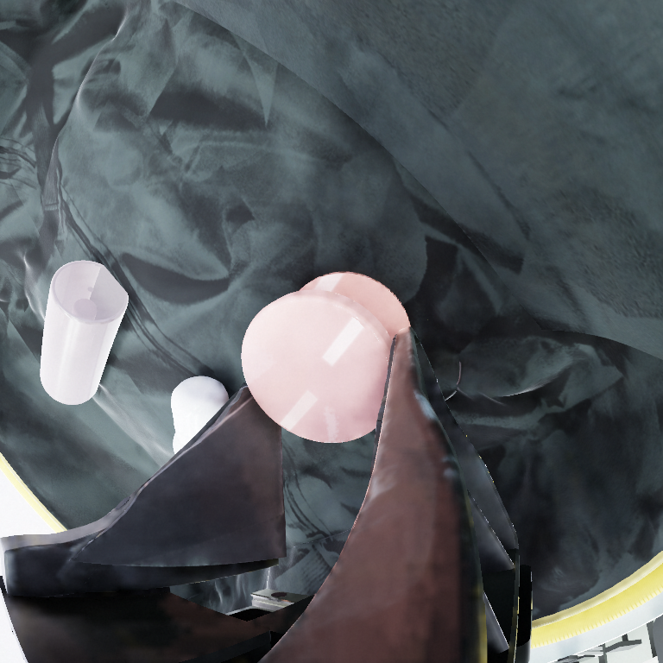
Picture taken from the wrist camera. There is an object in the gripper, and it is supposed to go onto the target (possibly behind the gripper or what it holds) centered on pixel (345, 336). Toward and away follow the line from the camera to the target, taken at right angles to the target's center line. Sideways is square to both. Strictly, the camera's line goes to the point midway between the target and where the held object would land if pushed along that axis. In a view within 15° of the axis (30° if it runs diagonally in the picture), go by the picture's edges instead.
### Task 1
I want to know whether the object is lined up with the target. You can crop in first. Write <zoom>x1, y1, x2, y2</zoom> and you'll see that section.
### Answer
<zoom>210, 250, 480, 520</zoom>
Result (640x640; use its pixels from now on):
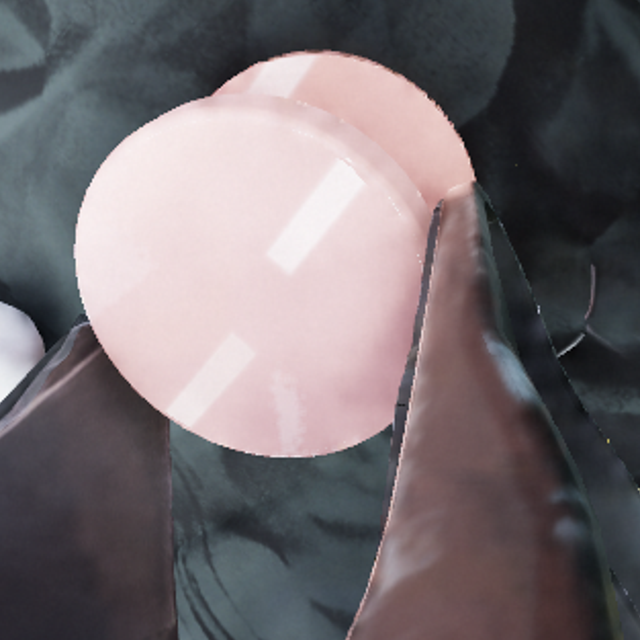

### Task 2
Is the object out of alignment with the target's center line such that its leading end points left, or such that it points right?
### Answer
Right

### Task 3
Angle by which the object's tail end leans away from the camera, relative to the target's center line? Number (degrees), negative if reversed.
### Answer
-1

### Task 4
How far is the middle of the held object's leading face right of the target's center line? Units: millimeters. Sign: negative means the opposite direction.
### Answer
-3.3

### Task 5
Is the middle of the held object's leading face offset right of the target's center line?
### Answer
No
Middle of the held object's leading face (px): x=261, y=278
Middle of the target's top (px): x=322, y=205
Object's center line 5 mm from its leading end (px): x=249, y=293
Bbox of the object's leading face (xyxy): [98, 92, 449, 430]
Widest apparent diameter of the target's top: 309 px
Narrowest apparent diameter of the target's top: 275 px
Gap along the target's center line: 29.6 mm
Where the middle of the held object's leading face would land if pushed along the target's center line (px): x=305, y=198
